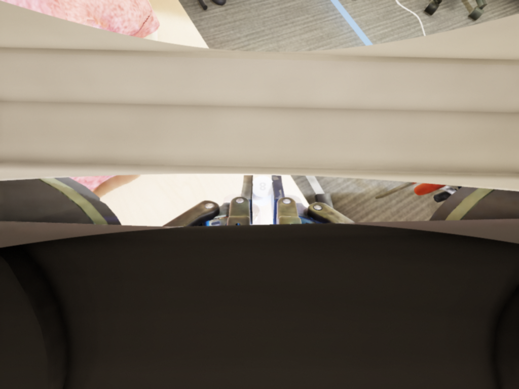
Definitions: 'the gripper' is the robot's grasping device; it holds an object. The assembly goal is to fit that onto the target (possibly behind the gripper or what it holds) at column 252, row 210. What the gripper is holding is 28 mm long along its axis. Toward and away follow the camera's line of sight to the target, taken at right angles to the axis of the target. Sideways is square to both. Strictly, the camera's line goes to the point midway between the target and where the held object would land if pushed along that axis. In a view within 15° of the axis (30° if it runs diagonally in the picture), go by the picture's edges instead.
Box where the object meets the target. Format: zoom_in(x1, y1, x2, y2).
zoom_in(210, 130, 310, 230)
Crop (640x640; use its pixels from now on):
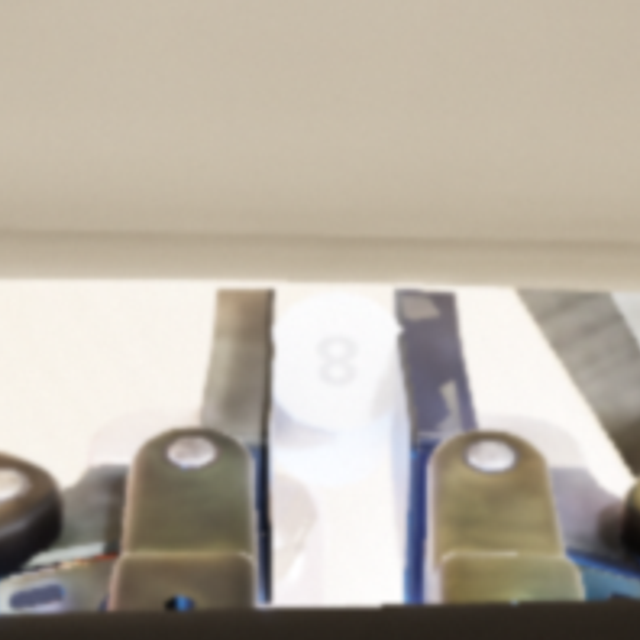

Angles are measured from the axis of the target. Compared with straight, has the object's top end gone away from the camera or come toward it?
Toward

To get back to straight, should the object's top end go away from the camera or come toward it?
Away

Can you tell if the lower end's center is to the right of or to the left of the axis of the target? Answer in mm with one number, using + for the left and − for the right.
0

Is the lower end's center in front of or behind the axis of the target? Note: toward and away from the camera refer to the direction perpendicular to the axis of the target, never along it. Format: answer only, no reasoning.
Behind

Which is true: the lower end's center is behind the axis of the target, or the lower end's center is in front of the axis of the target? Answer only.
Behind

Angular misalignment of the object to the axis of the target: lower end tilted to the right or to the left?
Right

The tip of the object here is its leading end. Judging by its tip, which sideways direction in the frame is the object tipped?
Right
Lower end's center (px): (331, 420)
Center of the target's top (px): (274, 514)
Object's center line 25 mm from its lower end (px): (336, 366)
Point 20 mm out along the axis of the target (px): (294, 478)
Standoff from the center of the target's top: 34 mm
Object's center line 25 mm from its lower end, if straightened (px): (368, 355)
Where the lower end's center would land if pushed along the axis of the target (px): (292, 489)
